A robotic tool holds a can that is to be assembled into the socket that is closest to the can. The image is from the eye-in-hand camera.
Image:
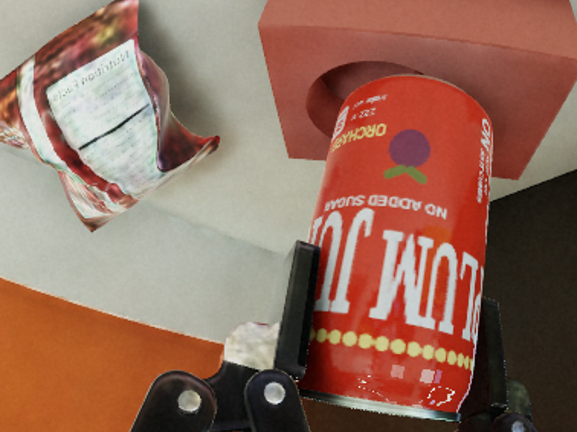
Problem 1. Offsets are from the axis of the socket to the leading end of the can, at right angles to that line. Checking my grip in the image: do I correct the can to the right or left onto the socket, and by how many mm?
Left, 15 mm

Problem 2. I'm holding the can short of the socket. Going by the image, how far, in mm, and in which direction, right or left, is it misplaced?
15 mm, right

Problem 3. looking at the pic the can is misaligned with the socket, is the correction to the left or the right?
to the left

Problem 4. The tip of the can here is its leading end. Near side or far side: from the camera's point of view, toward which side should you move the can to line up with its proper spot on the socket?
Far side

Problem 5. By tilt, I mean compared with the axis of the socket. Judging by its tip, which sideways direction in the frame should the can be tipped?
Left

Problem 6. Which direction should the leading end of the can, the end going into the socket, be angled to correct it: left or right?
left

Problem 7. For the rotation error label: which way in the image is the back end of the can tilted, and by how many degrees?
Left, 5°
